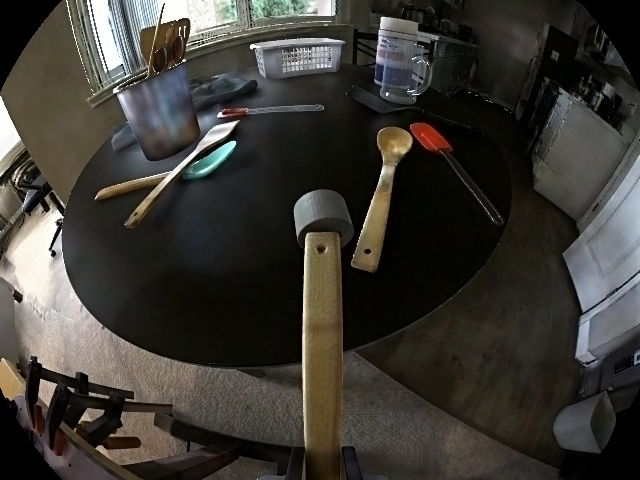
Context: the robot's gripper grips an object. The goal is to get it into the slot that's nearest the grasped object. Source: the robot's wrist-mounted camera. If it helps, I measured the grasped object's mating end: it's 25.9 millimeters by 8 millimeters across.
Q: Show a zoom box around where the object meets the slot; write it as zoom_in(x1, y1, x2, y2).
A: zoom_in(220, 200, 420, 400)
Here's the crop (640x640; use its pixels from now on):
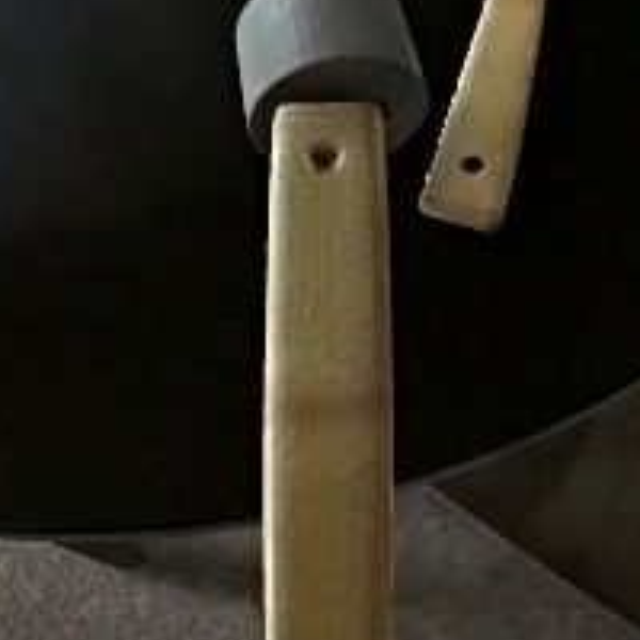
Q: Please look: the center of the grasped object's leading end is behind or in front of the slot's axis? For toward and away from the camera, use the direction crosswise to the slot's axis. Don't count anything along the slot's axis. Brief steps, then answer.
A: Leading end at [327, 109], slot at [339, 118]
Gap along the axis ≈ 6.6 mm
Pushed straight in, it lands at [323, 88]
Its miss has a component of 33.2 px toward the viewer
Scale that way ≈ 2.48 px/mm
Offset = 33.2 / 2.48 = 13.4 mm
Answer: In front
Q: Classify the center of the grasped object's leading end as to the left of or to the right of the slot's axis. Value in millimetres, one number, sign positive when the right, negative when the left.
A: -2.4
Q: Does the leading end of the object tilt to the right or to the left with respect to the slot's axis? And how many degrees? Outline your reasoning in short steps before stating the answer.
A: Leading end at [327, 109]
50 mm back along its center line: [326, 303]
If it were straight, that would be at [369, 300]
The difference has a component of 42.1 px to the left
At about 4.94 px/mm, that's 42.1 / 4.94 = 8.5 mm
Its back end leans asin(8.5 / 50) = 10° that way, so its leading end points to the right
Answer: 10° right
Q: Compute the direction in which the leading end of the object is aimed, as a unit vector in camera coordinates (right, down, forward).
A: [0.01, -0.80, 0.61]
